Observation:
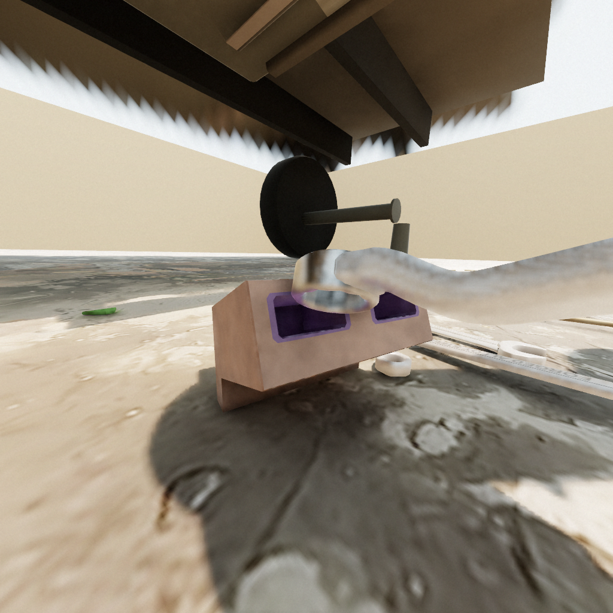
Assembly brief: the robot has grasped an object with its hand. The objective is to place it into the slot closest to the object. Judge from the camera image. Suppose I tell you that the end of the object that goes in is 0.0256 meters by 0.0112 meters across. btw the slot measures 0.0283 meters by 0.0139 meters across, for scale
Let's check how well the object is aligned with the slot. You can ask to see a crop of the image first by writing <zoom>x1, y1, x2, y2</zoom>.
<zoom>233, 130, 613, 510</zoom>
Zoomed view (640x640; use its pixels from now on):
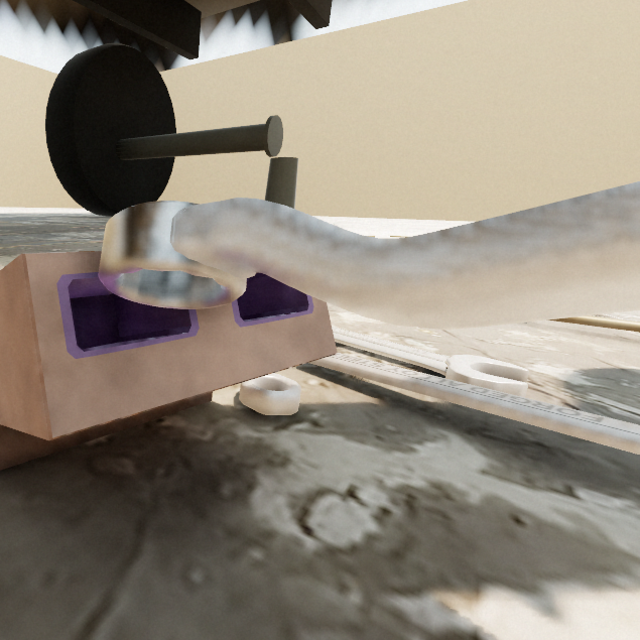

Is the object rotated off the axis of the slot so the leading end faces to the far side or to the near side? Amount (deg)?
0 degrees

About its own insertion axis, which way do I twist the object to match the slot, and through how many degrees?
Counterclockwise, through 20 degrees.

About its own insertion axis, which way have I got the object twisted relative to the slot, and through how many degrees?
Clockwise, through 20 degrees.

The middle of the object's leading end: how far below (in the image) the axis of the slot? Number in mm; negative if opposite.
-6.2

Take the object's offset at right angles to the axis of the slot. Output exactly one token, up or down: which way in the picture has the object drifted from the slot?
up

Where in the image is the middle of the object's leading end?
x=133, y=276

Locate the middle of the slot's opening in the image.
x=135, y=307

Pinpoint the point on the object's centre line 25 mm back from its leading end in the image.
x=221, y=243

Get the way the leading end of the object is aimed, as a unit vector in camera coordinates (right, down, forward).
[-0.52, 0.16, 0.84]

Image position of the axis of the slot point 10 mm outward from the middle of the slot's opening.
x=165, y=300

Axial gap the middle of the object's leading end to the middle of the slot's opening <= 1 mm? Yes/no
yes

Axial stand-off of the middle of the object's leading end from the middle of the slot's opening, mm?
0.6 mm

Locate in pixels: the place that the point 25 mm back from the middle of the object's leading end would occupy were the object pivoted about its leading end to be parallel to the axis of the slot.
x=222, y=243
